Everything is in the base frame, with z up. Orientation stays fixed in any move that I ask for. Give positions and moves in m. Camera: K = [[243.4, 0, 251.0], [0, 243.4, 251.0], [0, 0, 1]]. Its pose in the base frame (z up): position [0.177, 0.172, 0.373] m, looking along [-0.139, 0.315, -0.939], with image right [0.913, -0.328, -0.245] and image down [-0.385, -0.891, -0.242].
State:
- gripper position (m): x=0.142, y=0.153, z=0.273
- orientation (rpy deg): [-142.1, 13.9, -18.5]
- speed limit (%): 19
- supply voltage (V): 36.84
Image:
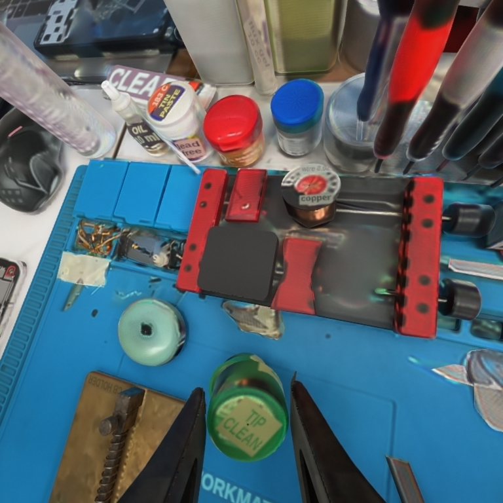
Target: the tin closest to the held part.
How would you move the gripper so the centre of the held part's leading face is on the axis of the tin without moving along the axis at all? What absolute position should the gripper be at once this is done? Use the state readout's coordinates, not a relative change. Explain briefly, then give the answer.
Now at x=0.142, y=0.153, z=0.273
Move by x=-0.011, y=0.001, z=0.000
x: 0.142 - 0.011 = 0.131
y: 0.153 + 0.001 = 0.154
z: 0.273 + 0.000 = 0.273
=> x=0.131, y=0.154, z=0.273
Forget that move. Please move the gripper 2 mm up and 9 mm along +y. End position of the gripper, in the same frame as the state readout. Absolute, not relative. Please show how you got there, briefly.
Now at x=0.142, y=0.153, z=0.273
Move by x=0.000, y=0.009, z=0.002
x: 0.142 + 0.000 = 0.142
y: 0.153 + 0.009 = 0.162
z: 0.273 + 0.002 = 0.275
=> x=0.142, y=0.162, z=0.275
